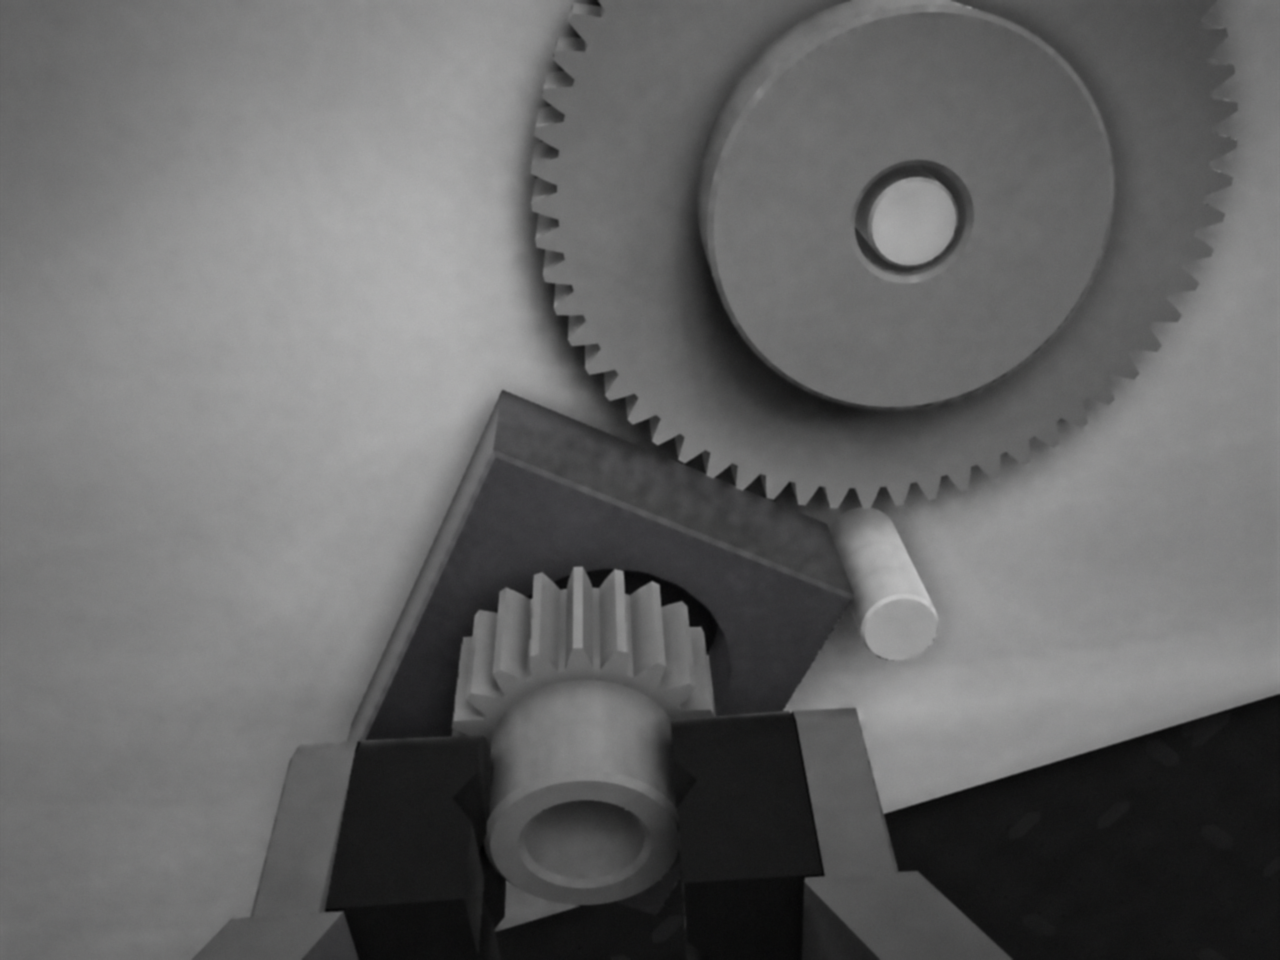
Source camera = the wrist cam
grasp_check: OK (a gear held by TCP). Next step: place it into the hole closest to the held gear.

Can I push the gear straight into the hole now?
No. Tilt the gear's rear end 9 degrees toward the viewer, pivoting on its leading end. Move the gear 2 mm to the right and 7 mm away from the viewer. Then guide it straight in.
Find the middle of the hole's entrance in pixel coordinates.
(610, 675)
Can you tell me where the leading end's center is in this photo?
(584, 663)
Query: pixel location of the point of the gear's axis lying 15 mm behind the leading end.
(584, 790)
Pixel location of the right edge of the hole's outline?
(731, 671)
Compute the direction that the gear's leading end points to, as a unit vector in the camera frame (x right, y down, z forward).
[-0.04, -0.57, 0.82]
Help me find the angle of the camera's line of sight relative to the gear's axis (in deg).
43
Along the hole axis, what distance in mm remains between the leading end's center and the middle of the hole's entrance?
9 mm
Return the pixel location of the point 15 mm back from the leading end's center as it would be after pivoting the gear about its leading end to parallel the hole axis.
(585, 768)
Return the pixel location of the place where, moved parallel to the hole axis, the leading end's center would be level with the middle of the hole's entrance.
(584, 614)
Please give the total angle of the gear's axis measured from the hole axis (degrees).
9
